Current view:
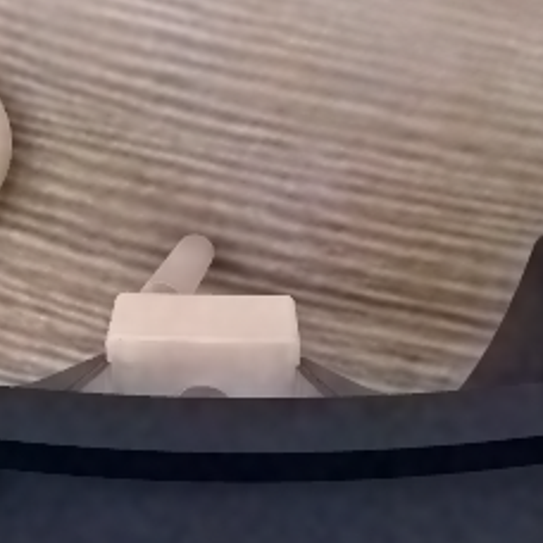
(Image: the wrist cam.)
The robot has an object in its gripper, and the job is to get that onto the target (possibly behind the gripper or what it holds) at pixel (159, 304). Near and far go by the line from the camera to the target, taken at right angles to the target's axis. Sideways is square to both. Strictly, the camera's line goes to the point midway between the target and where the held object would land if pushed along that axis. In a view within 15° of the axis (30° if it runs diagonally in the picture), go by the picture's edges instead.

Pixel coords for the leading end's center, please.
[204, 363]
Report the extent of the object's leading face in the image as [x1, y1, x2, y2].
[115, 291, 294, 427]
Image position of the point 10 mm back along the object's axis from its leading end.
[202, 394]
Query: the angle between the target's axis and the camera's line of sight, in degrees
18
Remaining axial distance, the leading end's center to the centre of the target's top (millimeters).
6.9 mm
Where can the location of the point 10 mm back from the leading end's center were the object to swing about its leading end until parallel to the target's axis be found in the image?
[196, 382]
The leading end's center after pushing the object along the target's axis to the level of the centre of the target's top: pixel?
[209, 352]
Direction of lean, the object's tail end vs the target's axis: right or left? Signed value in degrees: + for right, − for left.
+11
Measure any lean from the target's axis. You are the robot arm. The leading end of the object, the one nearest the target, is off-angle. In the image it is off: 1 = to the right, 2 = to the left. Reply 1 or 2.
2
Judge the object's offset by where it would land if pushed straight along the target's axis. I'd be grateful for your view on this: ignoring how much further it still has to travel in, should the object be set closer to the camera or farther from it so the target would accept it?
closer
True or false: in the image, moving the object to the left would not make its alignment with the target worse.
True
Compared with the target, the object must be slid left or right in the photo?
Left
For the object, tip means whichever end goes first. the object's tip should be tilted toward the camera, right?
no
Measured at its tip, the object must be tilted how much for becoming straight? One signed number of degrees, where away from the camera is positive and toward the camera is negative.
+10°
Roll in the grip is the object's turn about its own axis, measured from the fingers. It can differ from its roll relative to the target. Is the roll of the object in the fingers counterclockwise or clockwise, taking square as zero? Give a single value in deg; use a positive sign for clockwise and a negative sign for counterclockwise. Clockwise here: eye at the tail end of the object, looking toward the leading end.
0
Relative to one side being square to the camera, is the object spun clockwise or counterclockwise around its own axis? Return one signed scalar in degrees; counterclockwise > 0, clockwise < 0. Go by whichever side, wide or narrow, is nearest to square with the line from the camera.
+2
